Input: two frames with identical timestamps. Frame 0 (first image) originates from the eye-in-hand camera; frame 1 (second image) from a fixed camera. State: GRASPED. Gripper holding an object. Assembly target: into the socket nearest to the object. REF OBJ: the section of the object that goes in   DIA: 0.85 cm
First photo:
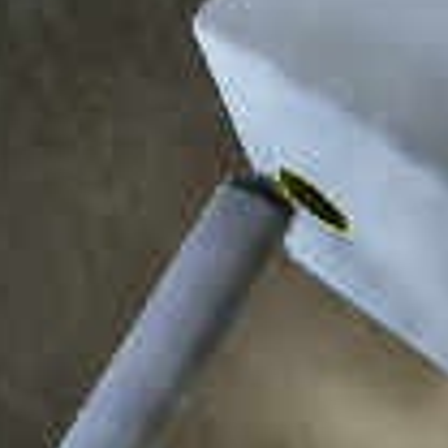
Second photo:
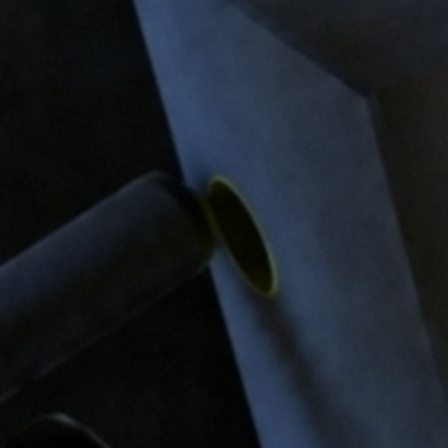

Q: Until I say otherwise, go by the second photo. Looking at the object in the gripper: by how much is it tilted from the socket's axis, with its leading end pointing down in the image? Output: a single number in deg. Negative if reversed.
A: -7
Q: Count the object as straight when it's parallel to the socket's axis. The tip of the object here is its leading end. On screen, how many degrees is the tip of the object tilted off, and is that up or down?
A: 7°, up
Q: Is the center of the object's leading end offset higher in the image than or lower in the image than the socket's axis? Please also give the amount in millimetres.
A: higher, 3.5 mm
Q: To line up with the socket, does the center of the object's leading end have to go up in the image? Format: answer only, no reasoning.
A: no
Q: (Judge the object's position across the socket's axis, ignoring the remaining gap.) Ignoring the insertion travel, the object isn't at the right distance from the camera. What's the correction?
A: Bring it closer to the camera.
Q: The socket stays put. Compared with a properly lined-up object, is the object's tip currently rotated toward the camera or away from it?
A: The tip is rotated 10° away from the camera.
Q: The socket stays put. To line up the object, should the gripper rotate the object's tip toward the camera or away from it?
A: Rotate the tip 10° toward the camera.
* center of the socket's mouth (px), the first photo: (312, 199)
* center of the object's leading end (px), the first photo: (273, 179)
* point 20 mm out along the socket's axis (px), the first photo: (177, 344)
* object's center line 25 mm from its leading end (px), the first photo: (145, 386)
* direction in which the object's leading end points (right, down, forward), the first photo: [0.53, -0.85, 0.05]
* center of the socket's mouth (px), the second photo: (241, 236)
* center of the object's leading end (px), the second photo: (201, 204)
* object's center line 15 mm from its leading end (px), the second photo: (52, 301)
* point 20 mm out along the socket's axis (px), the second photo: (11, 347)
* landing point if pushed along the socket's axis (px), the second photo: (212, 199)
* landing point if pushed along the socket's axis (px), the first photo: (280, 171)
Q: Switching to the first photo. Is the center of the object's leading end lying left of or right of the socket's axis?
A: left
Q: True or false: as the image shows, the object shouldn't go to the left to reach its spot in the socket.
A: True
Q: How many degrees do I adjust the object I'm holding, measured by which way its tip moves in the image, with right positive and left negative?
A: 11°
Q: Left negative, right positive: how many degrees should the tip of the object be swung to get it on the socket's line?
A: 11°
